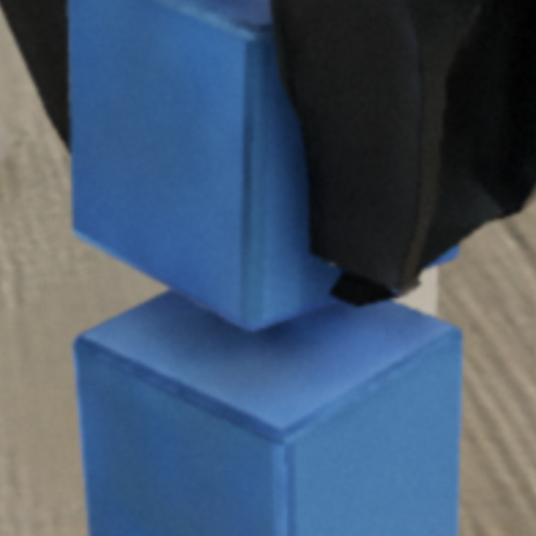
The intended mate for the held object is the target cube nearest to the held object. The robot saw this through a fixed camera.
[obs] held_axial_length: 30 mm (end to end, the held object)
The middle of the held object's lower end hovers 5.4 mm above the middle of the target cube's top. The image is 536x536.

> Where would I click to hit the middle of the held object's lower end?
(267, 248)

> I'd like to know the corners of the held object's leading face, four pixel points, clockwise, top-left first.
(66, 236), (281, 173), (464, 260), (249, 338)

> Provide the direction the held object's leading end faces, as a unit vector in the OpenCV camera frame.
[-0.08, 0.89, 0.45]

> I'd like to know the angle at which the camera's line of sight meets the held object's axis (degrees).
65

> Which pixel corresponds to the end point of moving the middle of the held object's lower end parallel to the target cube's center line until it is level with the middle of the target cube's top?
(268, 294)

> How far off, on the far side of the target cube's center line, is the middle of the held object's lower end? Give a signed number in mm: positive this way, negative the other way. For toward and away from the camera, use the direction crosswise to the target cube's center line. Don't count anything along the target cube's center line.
7.9

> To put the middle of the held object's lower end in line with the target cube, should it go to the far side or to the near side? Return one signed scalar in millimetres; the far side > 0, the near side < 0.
-7.9

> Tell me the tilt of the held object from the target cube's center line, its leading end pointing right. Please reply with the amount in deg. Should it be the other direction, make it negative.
-3

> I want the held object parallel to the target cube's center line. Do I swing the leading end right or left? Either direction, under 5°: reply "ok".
ok

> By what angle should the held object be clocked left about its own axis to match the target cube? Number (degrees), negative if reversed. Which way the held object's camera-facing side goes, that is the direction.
-6

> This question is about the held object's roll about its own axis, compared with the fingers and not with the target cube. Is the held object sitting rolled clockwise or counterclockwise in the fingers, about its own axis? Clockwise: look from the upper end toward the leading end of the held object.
clockwise

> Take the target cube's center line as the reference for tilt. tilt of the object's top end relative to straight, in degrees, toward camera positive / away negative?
-2°

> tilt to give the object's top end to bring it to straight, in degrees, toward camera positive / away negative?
+2°
